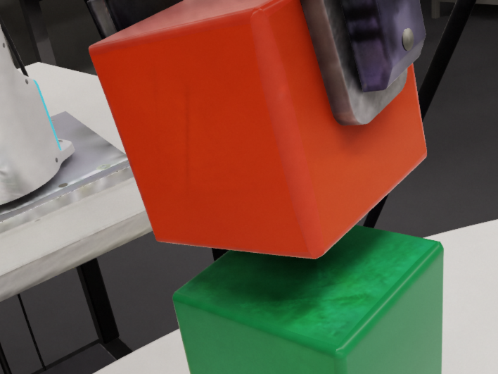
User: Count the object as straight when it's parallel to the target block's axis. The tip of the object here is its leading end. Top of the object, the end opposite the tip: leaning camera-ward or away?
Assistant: Away
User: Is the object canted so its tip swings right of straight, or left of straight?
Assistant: Right
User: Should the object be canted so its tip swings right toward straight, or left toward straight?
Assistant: Left
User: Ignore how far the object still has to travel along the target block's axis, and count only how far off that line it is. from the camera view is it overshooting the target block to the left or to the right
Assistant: to the left
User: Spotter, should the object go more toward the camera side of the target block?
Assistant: Yes
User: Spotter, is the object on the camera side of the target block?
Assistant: No
